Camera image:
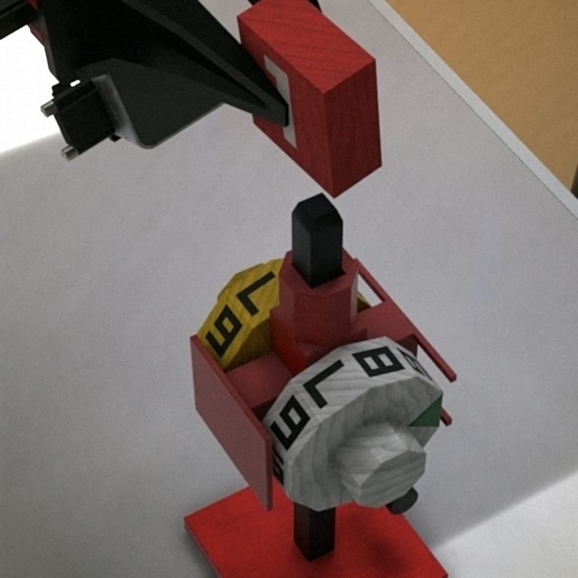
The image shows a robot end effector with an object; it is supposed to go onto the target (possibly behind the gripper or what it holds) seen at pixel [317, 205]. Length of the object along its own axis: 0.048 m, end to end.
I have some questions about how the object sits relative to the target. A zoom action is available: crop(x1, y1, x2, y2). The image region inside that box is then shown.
crop(200, 50, 470, 320)
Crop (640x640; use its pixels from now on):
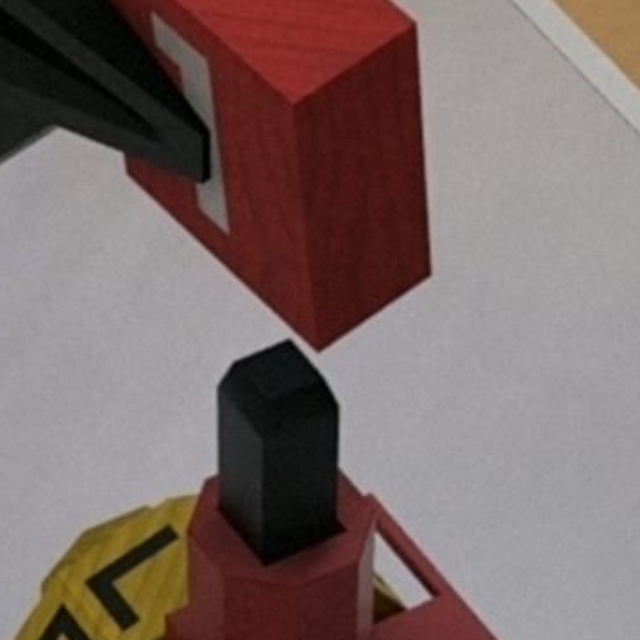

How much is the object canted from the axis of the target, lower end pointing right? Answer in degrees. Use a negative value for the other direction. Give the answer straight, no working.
4.3

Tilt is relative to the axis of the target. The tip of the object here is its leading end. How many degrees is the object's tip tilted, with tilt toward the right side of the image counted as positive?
4.3°

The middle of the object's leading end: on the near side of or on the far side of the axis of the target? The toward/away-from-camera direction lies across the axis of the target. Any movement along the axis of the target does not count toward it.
far side

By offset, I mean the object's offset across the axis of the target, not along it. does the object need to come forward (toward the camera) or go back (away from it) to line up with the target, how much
forward, 11.4 mm

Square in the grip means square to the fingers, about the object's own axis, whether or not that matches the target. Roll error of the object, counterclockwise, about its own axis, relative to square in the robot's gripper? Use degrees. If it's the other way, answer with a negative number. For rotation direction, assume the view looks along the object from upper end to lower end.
-0.1

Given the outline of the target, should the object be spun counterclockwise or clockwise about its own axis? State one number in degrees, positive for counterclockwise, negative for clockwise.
-12.5

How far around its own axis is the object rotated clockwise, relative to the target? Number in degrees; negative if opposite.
-12.5

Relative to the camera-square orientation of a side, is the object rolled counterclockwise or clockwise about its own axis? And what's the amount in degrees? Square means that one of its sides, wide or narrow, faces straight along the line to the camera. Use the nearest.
34.0° counterclockwise

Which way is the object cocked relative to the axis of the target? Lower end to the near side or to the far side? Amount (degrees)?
8.1° to the far side

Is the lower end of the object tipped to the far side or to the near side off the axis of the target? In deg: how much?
8.1° to the far side

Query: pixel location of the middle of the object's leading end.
(277, 224)

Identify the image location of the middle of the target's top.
(278, 369)

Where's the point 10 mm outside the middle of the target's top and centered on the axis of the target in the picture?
(278, 314)

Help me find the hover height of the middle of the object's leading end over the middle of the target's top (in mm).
15.1

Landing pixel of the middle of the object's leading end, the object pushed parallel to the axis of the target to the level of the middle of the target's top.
(276, 308)

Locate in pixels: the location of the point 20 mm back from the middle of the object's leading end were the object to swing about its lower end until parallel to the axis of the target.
(278, 107)
